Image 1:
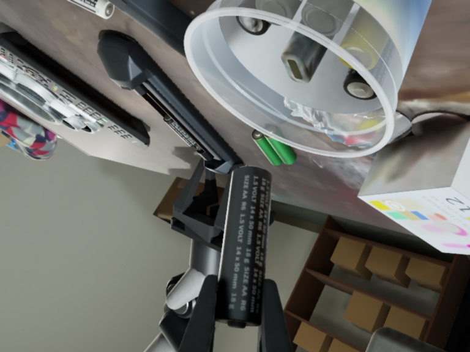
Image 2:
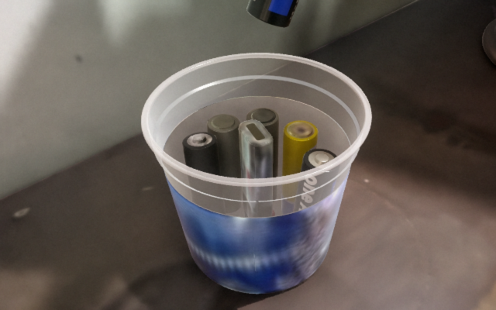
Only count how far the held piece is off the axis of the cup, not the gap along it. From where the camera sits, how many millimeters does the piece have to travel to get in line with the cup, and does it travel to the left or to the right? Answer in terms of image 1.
4 mm, to the left
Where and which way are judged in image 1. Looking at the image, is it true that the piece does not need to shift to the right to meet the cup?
Yes
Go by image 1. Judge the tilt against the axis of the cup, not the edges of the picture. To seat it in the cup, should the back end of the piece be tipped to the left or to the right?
left
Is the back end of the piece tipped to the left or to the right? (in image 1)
right
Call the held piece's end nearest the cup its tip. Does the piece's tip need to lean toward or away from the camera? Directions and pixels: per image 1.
It needs to lean toward the camera.
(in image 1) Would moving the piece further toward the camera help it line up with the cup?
No
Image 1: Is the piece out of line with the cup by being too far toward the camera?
Yes
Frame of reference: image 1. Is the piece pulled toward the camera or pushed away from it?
pulled
